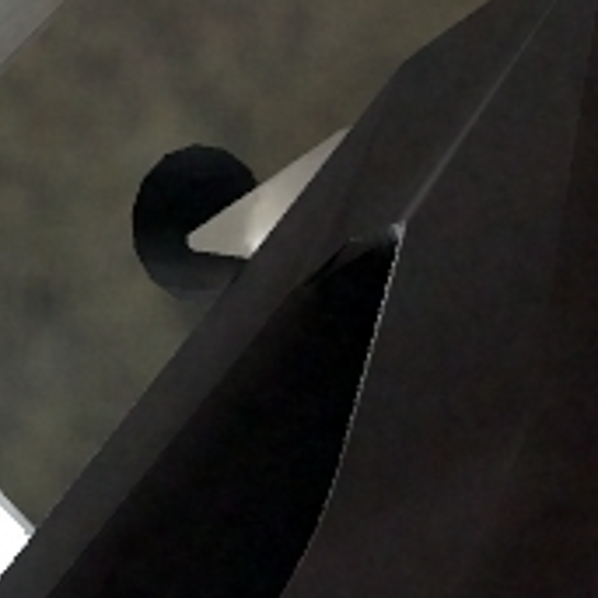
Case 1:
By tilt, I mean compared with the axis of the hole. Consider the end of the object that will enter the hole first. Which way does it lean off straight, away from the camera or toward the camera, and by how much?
Away from the camera, 4.6°
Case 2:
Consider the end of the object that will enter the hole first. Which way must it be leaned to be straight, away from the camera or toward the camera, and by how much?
Toward the camera, 4.6°
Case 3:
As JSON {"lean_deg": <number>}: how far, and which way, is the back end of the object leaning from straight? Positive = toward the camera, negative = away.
{"lean_deg": 4.6}
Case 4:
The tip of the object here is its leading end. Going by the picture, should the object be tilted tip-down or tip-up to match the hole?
tip-up
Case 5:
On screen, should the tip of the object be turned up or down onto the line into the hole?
up
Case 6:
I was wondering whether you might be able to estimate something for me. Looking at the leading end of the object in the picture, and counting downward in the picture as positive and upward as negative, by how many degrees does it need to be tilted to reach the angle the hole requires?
-6.2°
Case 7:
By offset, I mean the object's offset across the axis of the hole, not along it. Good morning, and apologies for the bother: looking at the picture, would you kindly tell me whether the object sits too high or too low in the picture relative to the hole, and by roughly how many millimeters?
Too low, by 0.9 mm
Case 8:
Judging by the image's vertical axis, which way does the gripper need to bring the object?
Up
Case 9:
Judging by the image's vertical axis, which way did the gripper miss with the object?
Down
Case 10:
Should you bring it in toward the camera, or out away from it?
Out away from it
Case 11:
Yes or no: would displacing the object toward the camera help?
No
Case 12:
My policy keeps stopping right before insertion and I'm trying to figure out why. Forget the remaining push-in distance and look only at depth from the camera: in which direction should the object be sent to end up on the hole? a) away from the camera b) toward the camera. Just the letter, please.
a
